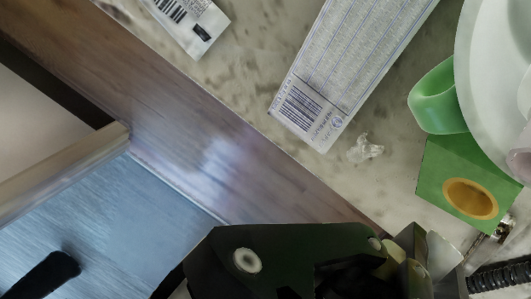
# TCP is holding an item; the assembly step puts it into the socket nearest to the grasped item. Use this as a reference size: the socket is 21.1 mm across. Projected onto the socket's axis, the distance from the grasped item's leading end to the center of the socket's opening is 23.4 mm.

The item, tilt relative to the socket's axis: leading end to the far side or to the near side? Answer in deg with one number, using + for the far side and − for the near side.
-20

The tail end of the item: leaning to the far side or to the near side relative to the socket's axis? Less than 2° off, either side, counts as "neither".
Far side

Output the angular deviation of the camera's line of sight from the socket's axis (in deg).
57

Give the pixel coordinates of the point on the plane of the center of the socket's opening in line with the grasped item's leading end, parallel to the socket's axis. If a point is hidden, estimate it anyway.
(473, 201)

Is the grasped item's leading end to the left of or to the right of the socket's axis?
Right

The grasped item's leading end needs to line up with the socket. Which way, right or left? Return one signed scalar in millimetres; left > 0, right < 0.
2

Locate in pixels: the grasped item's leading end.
(447, 243)

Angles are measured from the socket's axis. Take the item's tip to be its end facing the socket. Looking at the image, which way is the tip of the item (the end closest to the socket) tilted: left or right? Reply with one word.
right

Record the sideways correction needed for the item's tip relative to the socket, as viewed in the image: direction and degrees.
Left, 11°

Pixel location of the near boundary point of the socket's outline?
(477, 186)

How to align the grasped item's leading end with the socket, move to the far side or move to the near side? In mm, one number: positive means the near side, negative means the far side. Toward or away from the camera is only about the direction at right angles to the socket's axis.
0

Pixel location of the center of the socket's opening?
(469, 199)

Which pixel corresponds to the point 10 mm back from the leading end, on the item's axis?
(430, 261)
